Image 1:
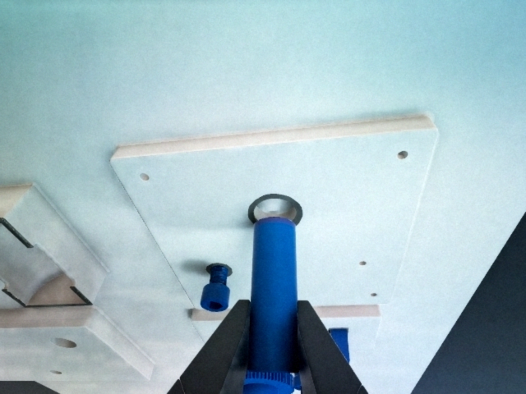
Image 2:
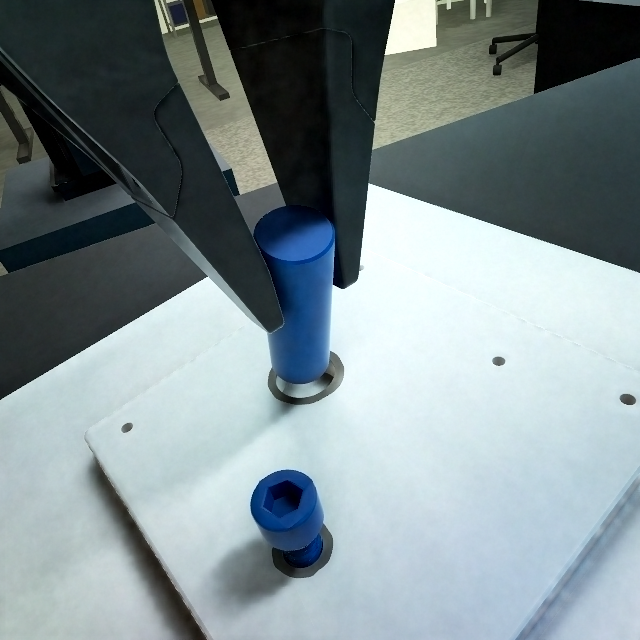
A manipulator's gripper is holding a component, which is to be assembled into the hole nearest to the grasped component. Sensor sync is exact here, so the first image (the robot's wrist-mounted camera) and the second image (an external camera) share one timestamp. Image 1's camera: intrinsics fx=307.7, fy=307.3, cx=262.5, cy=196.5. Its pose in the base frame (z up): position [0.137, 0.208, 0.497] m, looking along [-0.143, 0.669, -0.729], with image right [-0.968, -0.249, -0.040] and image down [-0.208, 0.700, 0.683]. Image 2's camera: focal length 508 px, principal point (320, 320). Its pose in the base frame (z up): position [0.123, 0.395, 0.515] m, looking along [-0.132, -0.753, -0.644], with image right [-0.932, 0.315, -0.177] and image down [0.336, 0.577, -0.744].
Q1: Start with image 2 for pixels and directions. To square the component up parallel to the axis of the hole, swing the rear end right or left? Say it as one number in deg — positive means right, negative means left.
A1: -7
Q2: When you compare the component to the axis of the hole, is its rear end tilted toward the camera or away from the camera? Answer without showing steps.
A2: Toward
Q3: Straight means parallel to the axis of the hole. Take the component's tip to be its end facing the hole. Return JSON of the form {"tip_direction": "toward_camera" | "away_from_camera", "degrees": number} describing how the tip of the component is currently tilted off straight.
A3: {"tip_direction": "away_from_camera", "degrees": 17}
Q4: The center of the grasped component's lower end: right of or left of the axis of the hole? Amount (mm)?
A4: Left, 0.2 mm
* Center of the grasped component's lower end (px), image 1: (274, 225)
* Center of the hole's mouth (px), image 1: (275, 214)
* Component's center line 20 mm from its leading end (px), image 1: (274, 276)
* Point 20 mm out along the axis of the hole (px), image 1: (274, 255)
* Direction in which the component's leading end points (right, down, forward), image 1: [0.03, -0.88, 0.48]
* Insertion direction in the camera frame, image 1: [0.04, -0.68, 0.73]
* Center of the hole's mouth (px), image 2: (305, 374)
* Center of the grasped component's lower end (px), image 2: (300, 359)
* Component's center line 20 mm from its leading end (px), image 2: (298, 317)
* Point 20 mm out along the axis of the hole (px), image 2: (289, 321)
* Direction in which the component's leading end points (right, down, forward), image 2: [-0.01, 0.56, 0.83]
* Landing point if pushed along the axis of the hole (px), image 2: (304, 373)
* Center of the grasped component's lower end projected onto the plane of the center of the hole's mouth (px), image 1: (274, 213)
